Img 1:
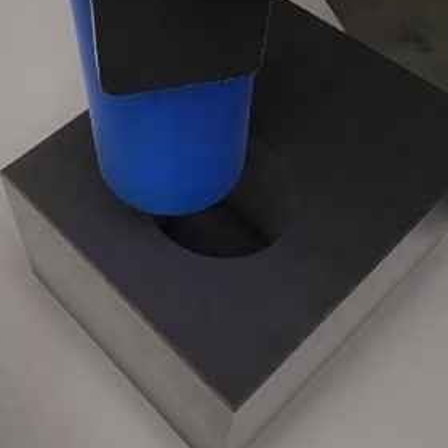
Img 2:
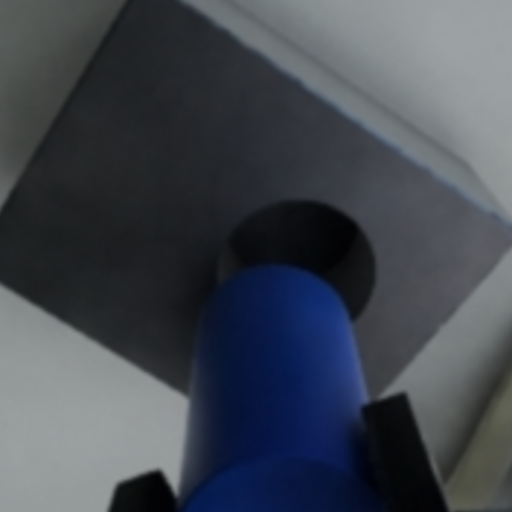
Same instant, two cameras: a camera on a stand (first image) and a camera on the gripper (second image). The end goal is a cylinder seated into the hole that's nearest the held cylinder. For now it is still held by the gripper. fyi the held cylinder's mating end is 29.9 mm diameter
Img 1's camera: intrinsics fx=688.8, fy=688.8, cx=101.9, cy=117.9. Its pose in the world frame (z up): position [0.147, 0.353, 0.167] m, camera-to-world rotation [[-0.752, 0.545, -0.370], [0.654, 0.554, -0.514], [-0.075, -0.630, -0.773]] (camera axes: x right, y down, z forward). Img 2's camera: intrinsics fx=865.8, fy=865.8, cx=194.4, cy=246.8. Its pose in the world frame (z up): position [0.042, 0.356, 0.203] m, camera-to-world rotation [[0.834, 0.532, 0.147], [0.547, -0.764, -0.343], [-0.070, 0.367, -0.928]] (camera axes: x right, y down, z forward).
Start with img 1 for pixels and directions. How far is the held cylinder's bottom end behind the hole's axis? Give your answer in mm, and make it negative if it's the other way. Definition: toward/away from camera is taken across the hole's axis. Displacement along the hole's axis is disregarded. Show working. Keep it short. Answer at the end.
Img 1: leading end at [170, 153], hole at [219, 189]
Img 2: leading end at [273, 333], hole at [296, 274]
Let g be the gap along the axis, d the offset away from img 1's camera, and s the offset to the right in img 1
s ≈ -10.3 mm
In img 1 it looks 6.2 mm out along the axis: 0.55 g + 0.83 d + 0.06 s = 6.2
In img 2 it looks -5.5 mm across the axis (right is positive): -1.0 d - 0.02 s = -5.5
Solving: g = 3.8 mm, d = 5.7 mm
Final answer: 5.7
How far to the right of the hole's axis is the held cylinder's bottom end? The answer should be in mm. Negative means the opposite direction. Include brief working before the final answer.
Leading end at [170, 153], hole at [219, 189]
Gap along the axis ≈ 3.6 mm
Pushed straight in, it lands at [170, 163]
Its miss has a component of 50.6 px to the left
Scale that way ≈ 4.91 px/mm
Offset = 50.6 / 4.91 = 10.3 mm
Final answer: -10.3
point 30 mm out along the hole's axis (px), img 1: [229, 92]
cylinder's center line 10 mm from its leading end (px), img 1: [169, 123]
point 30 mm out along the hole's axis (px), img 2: [303, 348]
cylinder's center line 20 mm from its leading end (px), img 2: [276, 389]
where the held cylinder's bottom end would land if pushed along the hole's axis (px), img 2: [273, 325]
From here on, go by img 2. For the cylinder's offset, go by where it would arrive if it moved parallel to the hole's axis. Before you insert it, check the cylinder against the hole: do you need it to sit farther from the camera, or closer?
Closer
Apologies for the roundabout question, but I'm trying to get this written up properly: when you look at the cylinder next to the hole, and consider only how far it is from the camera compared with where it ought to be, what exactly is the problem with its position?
It's too far from the camera
